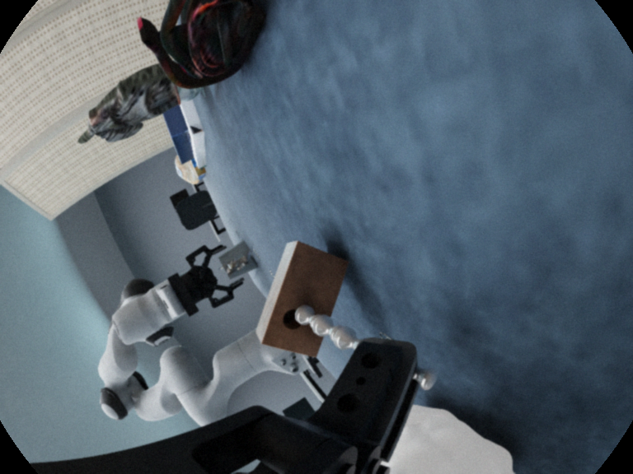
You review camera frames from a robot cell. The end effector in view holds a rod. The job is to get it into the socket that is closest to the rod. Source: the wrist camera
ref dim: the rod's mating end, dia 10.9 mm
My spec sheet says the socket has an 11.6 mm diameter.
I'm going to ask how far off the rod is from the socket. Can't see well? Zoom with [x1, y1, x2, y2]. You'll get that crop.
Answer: [270, 270, 370, 370]
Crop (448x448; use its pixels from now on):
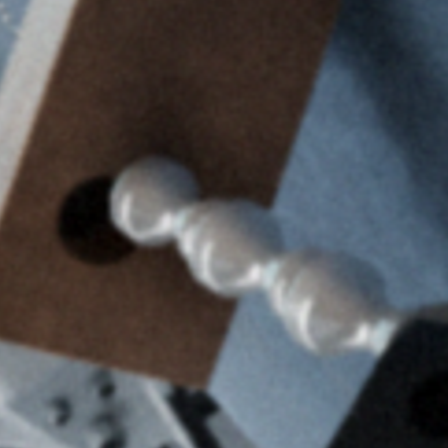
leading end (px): (145, 195)
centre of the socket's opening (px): (102, 221)
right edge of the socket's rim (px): (147, 218)
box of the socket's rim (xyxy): [56, 176, 147, 265]
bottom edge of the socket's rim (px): (103, 265)
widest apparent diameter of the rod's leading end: 87 px
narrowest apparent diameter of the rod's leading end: 67 px
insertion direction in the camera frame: [-0.36, 0.08, 0.93]
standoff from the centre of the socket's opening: 2 mm
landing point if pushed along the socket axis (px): (139, 191)
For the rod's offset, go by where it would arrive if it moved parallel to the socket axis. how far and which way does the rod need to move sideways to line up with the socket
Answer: 5 mm left
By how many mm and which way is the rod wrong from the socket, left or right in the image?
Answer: 5 mm right
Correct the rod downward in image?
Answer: Yes
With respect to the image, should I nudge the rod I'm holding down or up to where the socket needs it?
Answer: down
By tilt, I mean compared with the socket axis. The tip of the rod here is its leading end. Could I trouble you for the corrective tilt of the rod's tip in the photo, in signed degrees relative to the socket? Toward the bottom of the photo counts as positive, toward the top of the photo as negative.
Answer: +9°
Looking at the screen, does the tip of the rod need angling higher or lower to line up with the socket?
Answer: Lower
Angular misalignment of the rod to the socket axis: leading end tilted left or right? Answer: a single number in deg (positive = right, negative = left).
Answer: -17
